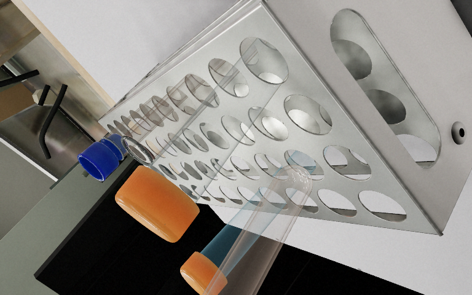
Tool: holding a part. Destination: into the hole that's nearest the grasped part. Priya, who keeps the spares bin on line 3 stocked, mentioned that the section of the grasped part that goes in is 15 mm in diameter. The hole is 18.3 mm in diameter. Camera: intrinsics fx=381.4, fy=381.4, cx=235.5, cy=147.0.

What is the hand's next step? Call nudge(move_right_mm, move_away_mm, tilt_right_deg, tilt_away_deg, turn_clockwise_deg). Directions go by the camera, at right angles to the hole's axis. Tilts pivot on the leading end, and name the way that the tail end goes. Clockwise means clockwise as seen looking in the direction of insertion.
nudge(-0.1, 0.7, -3, 8, 0)
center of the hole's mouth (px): [303, 165]
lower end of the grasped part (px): [301, 169]
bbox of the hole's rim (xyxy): [284, 150, 324, 180]
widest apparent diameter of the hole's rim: 45 px
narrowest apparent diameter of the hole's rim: 21 px
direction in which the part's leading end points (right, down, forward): [0.50, -0.69, 0.52]
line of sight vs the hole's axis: 63°
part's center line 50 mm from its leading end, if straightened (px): [230, 275]
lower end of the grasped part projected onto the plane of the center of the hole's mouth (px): [304, 165]
